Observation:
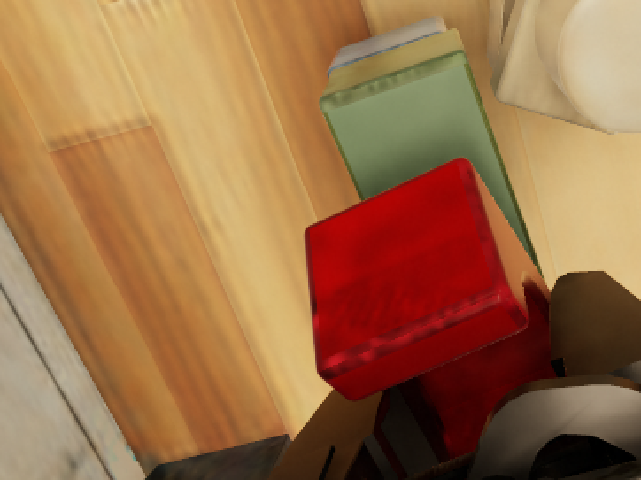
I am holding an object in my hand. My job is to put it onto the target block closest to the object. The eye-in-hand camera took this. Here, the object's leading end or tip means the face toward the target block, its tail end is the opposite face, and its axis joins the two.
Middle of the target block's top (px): [444, 215]
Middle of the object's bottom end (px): [455, 283]
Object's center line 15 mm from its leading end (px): [471, 349]
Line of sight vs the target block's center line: 22°
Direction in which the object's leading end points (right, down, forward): [-0.24, -0.71, 0.66]
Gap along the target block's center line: 17 mm
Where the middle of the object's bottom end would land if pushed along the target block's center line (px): [451, 245]

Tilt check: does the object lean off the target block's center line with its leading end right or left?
Left

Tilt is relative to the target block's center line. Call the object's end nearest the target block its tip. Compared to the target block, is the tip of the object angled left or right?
Left.

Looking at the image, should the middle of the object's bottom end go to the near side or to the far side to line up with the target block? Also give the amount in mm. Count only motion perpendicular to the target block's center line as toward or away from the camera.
7 mm to the near side

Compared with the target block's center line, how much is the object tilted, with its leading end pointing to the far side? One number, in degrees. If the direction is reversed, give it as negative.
-25

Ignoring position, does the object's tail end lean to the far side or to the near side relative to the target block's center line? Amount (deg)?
25° to the far side

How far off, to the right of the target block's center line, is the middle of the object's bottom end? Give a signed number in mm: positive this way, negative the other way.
1

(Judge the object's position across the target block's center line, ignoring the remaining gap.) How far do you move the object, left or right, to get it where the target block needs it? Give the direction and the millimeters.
1 mm left

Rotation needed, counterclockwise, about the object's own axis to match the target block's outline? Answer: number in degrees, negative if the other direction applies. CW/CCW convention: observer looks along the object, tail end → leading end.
-7

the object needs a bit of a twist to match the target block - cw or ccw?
cw
